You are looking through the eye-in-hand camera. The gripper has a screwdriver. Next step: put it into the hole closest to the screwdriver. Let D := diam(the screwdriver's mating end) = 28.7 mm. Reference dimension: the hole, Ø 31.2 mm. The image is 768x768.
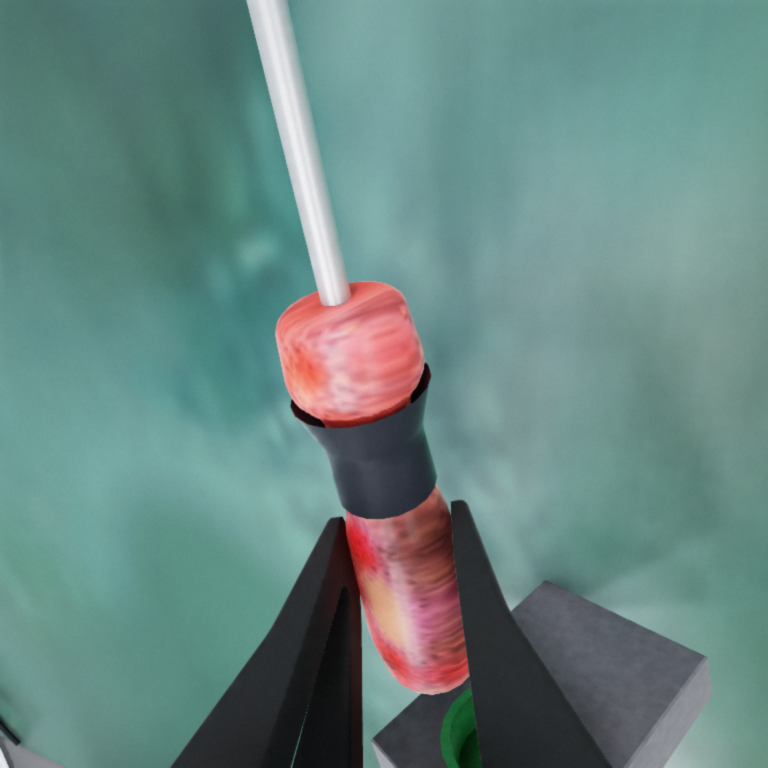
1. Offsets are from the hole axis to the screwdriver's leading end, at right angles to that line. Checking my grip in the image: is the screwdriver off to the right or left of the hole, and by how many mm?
Left, 12 mm

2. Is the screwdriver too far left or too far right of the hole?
left

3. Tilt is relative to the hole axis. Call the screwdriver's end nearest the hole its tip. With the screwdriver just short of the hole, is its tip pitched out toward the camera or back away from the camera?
Back away from the camera

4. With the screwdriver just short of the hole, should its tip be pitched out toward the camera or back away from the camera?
Out toward the camera

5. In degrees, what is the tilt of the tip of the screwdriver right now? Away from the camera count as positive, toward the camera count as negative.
+12°

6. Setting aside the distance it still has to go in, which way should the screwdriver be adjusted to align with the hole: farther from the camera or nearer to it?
Nearer

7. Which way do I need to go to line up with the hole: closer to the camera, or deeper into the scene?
Closer to the camera.

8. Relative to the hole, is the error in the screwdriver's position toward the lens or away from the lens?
Away from the lens
